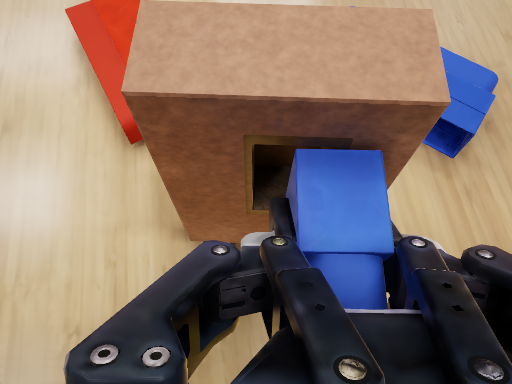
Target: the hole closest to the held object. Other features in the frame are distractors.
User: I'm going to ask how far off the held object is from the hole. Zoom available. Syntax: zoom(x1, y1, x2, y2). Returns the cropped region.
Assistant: zoom(200, 50, 470, 320)
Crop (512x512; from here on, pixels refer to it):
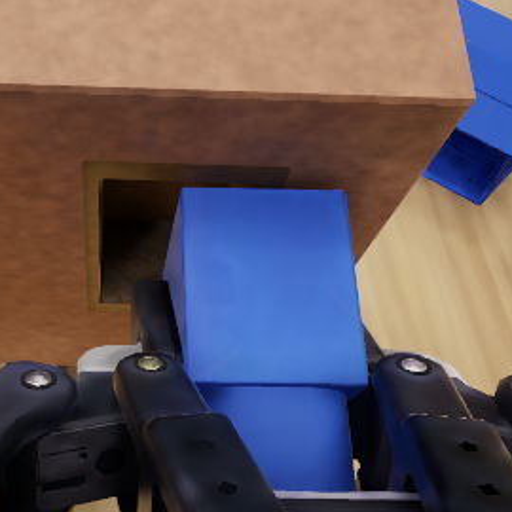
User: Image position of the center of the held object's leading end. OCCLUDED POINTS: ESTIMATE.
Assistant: [235, 257]
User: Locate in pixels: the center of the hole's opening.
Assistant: [169, 253]
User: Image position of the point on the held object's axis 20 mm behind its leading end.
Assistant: [240, 341]
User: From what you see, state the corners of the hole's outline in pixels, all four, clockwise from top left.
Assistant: [98, 178], [268, 184], [220, 307], [99, 303]
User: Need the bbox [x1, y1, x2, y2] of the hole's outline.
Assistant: [98, 178, 268, 307]
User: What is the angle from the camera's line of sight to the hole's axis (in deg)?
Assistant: 64
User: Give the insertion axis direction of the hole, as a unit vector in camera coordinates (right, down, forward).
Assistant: [0.03, -0.91, 0.41]
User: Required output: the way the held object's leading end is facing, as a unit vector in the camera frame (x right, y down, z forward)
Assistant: [0.01, -0.92, 0.40]
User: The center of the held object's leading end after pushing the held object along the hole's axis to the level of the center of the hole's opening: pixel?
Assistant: [235, 251]
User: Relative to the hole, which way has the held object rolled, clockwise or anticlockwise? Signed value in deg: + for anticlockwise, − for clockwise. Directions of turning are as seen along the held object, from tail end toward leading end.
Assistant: -1
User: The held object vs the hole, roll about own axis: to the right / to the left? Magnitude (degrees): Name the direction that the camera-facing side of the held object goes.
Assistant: 1° right
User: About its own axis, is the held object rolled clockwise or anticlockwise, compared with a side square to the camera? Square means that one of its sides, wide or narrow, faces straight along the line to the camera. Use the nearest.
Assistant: clockwise
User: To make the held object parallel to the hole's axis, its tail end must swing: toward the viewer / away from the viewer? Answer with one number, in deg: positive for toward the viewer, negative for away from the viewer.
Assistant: 1
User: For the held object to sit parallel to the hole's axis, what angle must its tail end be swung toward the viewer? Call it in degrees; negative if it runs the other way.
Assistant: 1
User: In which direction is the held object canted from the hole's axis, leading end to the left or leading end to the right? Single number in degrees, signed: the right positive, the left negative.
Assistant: -1
